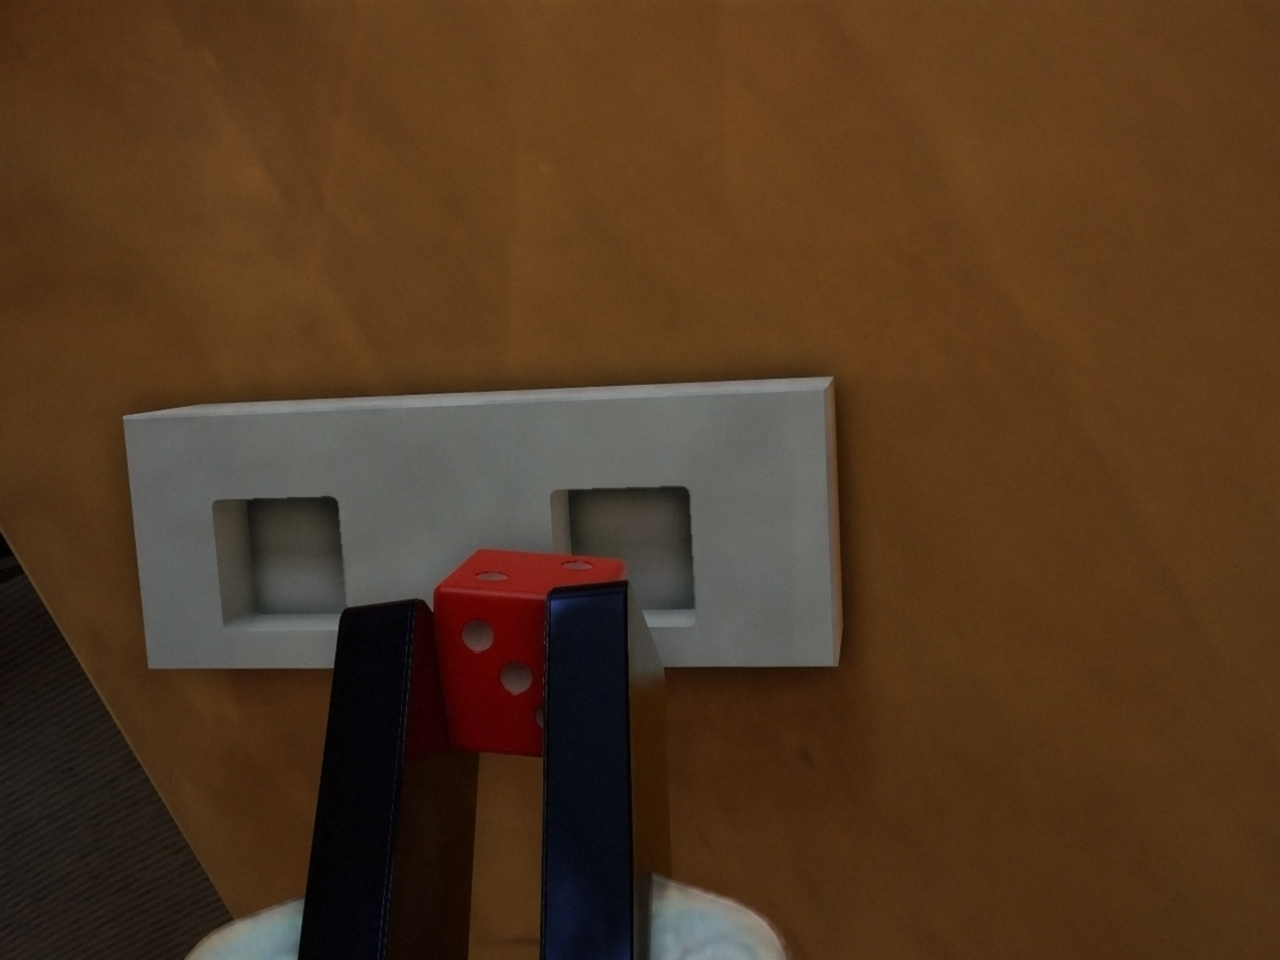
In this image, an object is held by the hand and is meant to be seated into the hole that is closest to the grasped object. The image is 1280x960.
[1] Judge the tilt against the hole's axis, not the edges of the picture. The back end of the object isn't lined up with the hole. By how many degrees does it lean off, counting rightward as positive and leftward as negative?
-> +3°

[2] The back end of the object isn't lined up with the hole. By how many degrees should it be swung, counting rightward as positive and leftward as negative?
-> -3°

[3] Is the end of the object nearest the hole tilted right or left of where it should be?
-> left

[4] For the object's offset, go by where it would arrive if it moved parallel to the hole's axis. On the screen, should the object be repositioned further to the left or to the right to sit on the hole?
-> It should be repositioned further to the right.

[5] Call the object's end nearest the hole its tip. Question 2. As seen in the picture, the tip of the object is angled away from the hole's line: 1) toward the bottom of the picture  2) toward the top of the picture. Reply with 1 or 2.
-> 2

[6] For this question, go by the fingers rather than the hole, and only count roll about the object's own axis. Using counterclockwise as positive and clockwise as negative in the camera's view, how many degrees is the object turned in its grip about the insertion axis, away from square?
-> -10°

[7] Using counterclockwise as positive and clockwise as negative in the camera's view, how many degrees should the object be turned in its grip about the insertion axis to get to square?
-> +10°

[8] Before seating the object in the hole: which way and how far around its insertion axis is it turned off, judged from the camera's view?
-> clockwise 6°

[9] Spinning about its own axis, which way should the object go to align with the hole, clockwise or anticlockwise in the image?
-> It should go anticlockwise.

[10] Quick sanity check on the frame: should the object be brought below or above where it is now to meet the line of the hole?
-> Above
